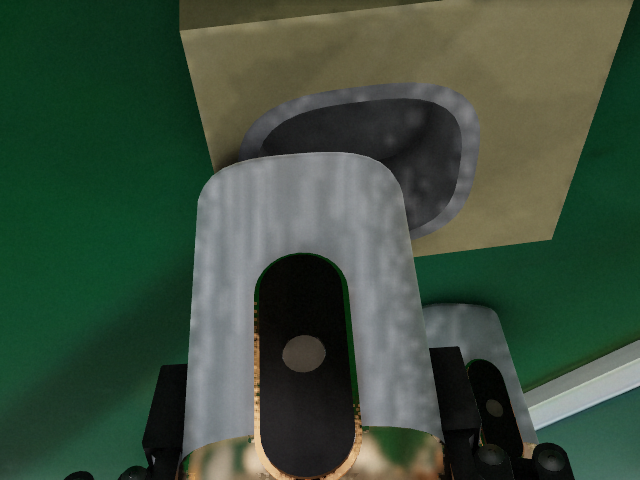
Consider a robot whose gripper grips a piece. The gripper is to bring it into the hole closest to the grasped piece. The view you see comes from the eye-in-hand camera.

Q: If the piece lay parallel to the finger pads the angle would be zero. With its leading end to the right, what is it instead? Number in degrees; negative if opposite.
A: -1
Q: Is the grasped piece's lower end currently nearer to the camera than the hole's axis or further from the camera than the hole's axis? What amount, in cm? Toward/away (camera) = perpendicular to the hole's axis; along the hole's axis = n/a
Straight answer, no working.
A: Further, 0.42 cm
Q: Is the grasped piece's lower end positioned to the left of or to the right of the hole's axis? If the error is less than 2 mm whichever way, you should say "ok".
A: Left
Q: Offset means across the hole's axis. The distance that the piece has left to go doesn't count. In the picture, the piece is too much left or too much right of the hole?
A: Too much left
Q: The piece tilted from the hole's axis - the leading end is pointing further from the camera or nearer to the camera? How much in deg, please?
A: 0°
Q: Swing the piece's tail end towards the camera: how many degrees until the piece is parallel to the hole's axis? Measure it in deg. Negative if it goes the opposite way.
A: 0
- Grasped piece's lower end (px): [302, 219]
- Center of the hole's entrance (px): [360, 178]
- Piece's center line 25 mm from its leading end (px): [307, 305]
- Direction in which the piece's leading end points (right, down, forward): [-0.06, -0.79, 0.61]
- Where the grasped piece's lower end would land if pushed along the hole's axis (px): [299, 200]
